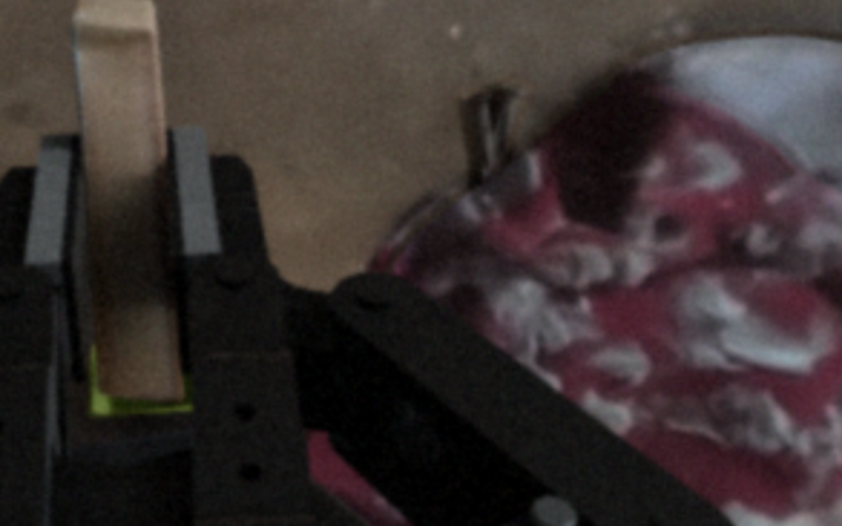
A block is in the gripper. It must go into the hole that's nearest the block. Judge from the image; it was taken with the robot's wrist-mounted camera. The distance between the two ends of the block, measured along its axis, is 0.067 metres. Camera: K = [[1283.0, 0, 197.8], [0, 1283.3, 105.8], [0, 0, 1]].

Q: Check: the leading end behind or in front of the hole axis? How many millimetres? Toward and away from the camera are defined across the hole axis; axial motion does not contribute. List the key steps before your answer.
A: Leading end at (143, 377), hole at (147, 373)
Gap along the axis ≈ 5.4 mm
Pushed straight in, it lands at (147, 404)
Its miss has a component of 30.2 px toward the viewer
Scale that way ≈ 2.85 px/mm
Offset = 30.2 / 2.85 = 10.6 mm
Answer: in front, 10.6 mm
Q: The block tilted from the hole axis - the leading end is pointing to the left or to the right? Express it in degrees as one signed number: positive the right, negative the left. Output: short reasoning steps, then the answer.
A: Leading end at (143, 377)
50 mm back along its center line: (127, 105)
If it were straight, that would be at (96, 107)
The difference has a component of 31.1 px to the right
At about 6.19 px/mm, that's 31.1 / 6.19 = 5.0 mm
Its tail end leans asin(5.0 / 50) = 6° that way, so its leading end points to the left
Answer: -6
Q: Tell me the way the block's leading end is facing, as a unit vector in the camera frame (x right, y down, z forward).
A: [0.04, 0.95, 0.32]
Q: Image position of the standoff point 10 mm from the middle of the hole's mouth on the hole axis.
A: (139, 325)
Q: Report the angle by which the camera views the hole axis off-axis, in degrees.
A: 61°
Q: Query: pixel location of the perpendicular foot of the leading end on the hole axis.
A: (142, 347)
